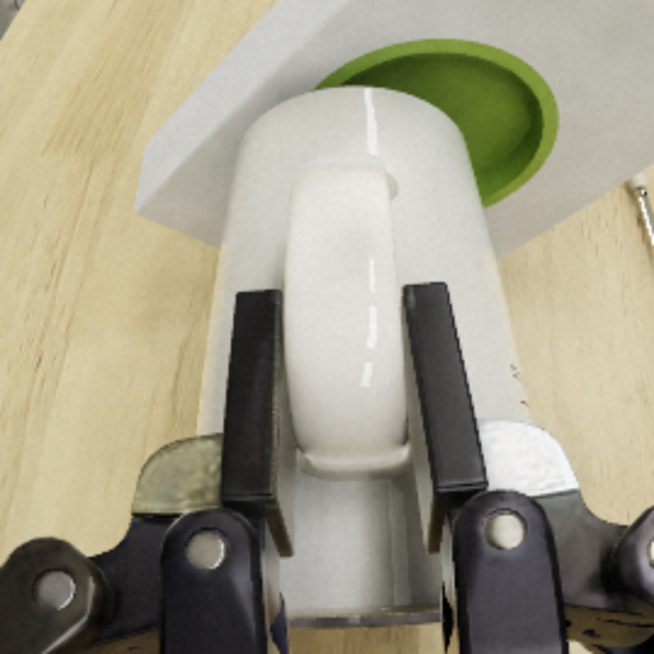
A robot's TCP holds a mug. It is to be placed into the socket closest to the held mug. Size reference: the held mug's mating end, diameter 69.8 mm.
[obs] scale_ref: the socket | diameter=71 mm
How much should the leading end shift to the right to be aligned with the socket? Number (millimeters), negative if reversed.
22

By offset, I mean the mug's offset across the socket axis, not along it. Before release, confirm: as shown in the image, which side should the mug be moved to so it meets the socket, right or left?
Right

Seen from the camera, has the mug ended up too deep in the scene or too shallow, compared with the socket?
Too deep

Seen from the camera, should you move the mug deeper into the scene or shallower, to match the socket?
Shallower

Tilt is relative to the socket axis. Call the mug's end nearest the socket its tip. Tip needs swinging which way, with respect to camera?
Away from the camera.

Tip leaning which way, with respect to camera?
Toward the camera.

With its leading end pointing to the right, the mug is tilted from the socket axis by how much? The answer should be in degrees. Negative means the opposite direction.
1

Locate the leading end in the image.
(352, 163)

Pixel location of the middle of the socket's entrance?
(426, 143)

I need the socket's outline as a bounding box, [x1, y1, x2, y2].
[306, 53, 542, 215]

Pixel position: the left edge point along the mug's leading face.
(240, 173)

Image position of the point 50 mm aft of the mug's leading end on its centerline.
(358, 315)

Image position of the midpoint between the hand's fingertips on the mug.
(344, 325)

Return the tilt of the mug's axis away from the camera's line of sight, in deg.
52°

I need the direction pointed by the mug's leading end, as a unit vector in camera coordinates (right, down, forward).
[-0.06, -0.80, 0.60]

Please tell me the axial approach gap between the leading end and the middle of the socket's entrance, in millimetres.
2 mm

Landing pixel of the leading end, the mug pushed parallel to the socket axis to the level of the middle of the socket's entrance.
(351, 157)
